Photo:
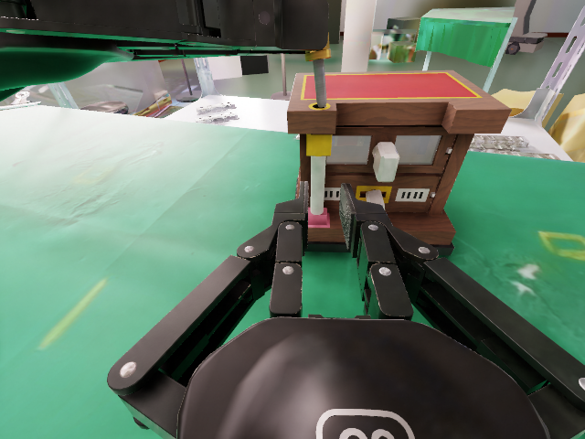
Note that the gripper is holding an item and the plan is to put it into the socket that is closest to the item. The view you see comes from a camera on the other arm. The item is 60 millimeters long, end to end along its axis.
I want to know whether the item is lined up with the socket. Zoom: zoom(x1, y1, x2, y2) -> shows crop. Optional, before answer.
zoom(260, 50, 360, 150)
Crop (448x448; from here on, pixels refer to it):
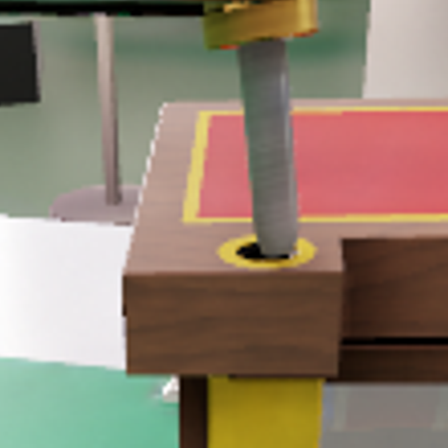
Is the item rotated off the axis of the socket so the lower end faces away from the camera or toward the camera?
Toward
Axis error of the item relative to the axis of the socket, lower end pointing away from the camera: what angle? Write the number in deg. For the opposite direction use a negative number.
-12
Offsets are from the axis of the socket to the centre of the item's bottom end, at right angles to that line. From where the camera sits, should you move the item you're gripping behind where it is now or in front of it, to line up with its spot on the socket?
Behind
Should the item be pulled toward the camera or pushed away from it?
pushed
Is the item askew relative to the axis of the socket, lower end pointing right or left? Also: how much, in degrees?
7 degrees right
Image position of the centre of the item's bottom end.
[279, 254]
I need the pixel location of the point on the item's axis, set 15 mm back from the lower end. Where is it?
[268, 125]
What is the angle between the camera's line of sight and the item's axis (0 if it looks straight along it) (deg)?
83
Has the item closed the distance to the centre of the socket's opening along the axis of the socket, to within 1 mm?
Yes
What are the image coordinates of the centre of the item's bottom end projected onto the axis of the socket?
[266, 243]
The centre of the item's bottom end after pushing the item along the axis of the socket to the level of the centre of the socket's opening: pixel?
[278, 261]
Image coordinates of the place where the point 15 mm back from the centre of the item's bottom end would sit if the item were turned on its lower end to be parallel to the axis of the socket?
[283, 127]
